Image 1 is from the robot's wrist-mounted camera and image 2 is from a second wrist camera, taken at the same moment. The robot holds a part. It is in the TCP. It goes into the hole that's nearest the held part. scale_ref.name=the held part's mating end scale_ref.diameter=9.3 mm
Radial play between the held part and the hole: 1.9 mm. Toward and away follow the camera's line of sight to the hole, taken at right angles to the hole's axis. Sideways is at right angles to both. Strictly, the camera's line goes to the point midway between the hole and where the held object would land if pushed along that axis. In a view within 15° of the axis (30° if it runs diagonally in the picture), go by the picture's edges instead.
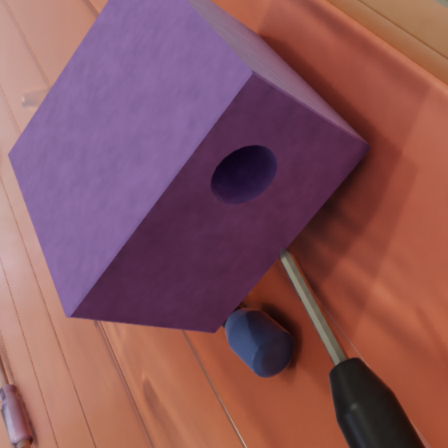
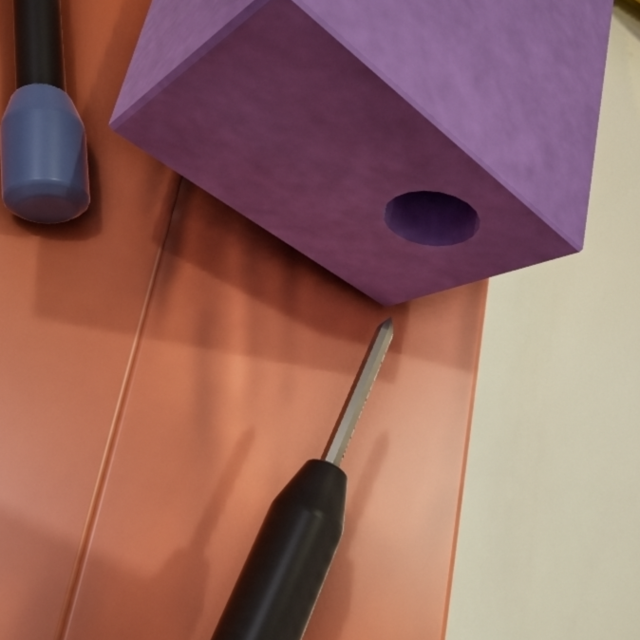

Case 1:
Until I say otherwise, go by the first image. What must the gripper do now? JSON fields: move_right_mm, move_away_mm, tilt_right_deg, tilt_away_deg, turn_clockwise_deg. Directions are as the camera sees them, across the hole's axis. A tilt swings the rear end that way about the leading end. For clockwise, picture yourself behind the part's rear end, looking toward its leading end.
{"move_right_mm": 2.3, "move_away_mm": -1.9, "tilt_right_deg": 7, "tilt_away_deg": -8, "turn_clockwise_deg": 0}
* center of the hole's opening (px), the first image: (244, 175)
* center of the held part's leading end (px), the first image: (280, 247)
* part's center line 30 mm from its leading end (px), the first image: (368, 413)
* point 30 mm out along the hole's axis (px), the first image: (332, 293)
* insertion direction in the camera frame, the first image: [-0.52, -0.62, 0.58]
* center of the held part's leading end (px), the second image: (391, 316)
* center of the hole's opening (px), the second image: (430, 219)
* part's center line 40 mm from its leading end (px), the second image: (270, 604)
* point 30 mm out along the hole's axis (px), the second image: (391, 423)
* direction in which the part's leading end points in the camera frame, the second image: [0.40, -0.86, 0.32]
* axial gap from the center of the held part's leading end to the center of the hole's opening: 16.0 mm
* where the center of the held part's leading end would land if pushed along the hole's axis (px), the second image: (412, 211)
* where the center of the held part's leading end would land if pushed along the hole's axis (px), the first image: (238, 188)
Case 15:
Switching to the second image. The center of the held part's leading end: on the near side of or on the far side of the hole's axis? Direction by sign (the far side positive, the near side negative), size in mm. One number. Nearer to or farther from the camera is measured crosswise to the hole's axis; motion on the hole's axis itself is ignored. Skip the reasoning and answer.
-1.4
